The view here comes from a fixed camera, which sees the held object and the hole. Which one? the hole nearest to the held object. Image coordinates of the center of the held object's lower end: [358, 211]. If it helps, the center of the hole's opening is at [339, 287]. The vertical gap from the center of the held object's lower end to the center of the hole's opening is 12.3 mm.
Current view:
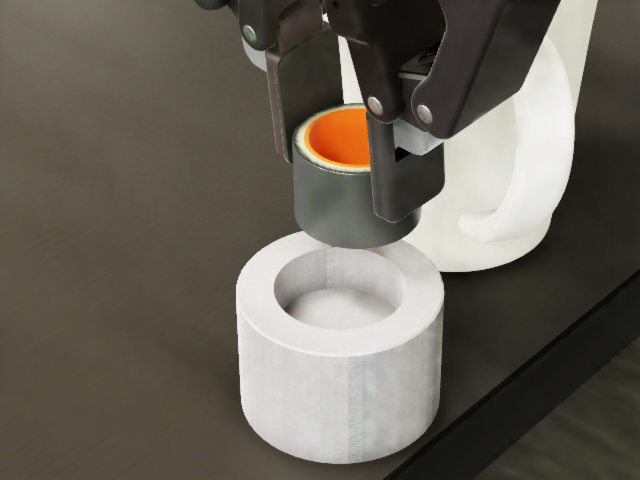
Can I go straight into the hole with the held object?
Not yet. Shift the held object 5 mm left and 19 mm to the near side. Then push it straight in.
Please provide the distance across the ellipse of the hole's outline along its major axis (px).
133 px
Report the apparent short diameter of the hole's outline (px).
82 px
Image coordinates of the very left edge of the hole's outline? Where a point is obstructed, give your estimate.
[273, 287]
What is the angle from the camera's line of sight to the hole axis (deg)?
51.6°
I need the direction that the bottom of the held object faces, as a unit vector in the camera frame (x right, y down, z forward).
[0.02, 0.80, 0.60]
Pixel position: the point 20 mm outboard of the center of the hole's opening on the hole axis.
[339, 229]
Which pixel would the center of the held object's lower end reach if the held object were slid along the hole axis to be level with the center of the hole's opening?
[357, 246]
